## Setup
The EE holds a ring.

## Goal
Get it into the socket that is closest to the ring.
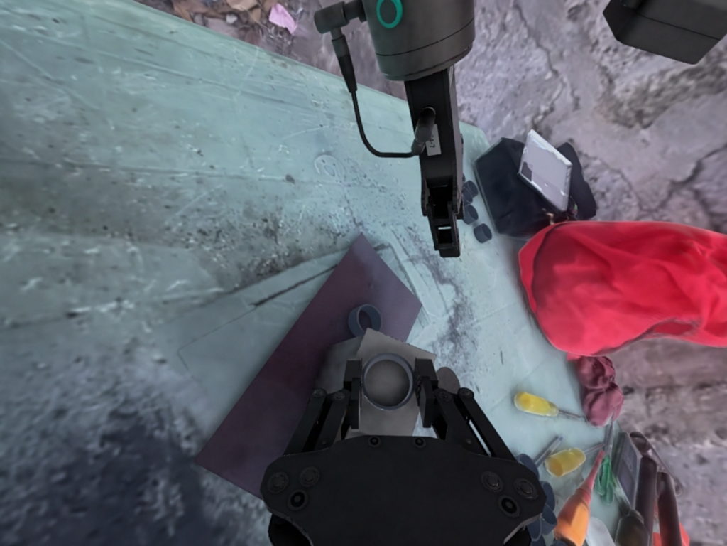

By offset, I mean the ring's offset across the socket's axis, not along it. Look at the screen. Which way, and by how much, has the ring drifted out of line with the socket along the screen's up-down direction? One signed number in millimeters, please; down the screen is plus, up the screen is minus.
+3 mm
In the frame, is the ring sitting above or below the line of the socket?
Below
